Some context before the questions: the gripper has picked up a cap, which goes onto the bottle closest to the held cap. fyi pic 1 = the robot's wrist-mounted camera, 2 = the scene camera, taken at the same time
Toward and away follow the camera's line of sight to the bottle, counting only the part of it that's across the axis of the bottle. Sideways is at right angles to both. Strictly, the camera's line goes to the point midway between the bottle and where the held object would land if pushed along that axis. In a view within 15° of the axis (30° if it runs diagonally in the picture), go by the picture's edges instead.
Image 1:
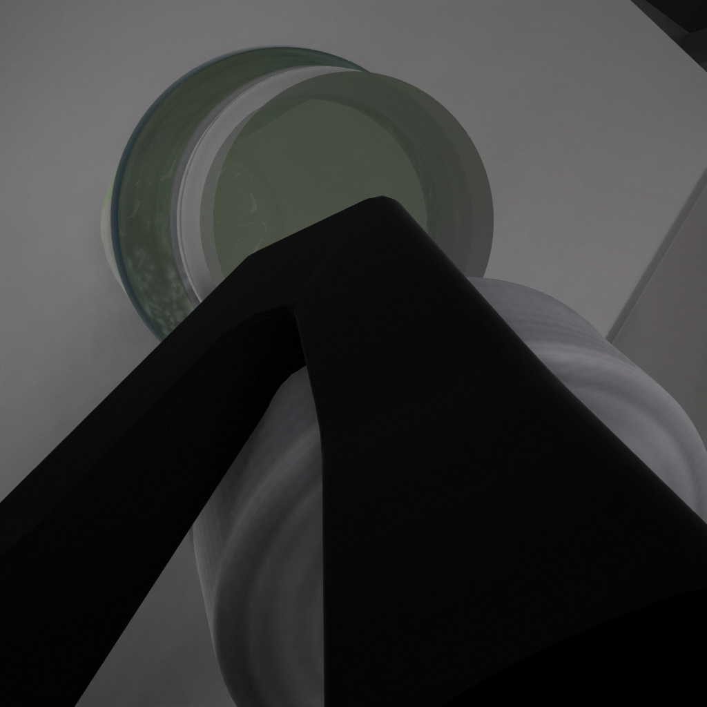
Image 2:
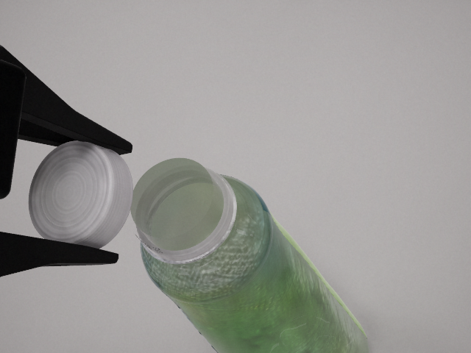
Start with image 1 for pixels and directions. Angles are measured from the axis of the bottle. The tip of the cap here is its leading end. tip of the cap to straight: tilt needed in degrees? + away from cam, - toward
+6°
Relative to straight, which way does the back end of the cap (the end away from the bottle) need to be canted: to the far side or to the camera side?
Camera side
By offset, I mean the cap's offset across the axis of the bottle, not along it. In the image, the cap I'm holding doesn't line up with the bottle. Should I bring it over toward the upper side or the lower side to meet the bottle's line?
upper
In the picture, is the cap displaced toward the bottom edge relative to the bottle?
Yes
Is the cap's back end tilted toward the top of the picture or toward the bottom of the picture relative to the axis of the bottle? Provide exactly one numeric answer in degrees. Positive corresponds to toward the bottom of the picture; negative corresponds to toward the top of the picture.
17
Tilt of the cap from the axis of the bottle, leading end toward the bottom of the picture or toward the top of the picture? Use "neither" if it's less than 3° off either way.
Up
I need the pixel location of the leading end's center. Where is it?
[424, 494]
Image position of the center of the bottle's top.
[360, 224]
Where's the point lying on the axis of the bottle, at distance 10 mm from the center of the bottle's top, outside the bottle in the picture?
[389, 223]
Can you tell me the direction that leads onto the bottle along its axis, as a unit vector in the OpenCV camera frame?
[-0.30, -0.14, 0.95]
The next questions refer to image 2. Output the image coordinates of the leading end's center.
[90, 199]
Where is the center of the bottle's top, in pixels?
[171, 197]
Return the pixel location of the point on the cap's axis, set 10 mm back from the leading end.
[73, 193]
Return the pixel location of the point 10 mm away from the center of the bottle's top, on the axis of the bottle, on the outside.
[161, 186]
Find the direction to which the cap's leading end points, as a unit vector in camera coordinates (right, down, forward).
[0.56, 0.23, 0.80]
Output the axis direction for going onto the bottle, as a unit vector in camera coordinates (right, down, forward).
[0.34, 0.45, 0.83]
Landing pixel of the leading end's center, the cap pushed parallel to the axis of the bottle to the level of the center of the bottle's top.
[120, 232]
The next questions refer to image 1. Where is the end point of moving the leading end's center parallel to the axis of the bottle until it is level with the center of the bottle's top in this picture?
[333, 421]
